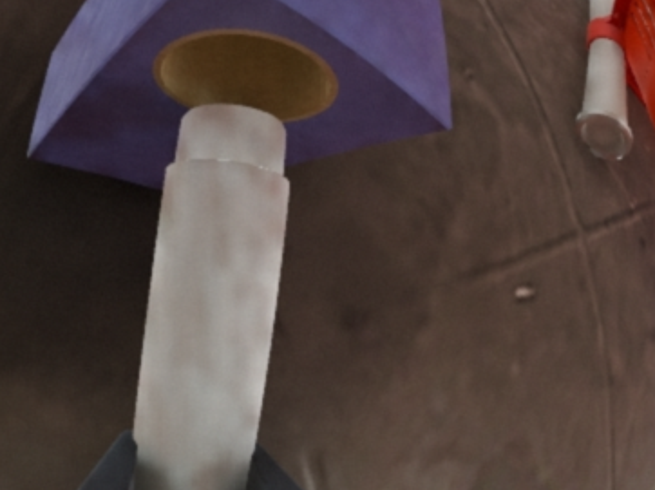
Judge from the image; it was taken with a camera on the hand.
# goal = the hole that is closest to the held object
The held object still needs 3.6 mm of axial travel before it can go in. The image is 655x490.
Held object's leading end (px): (234, 122)
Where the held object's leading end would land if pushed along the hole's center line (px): (236, 106)
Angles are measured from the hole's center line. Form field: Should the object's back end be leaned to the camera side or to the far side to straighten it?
The back end should be leaned 5° to the camera side.
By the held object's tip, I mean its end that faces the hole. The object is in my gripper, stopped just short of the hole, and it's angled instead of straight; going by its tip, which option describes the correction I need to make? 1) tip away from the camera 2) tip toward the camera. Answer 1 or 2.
1
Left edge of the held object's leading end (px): (182, 117)
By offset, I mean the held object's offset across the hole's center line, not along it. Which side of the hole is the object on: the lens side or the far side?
the far side
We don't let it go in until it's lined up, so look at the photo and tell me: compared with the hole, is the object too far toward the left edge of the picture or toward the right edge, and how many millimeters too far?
Toward the left edge, 1.1 mm
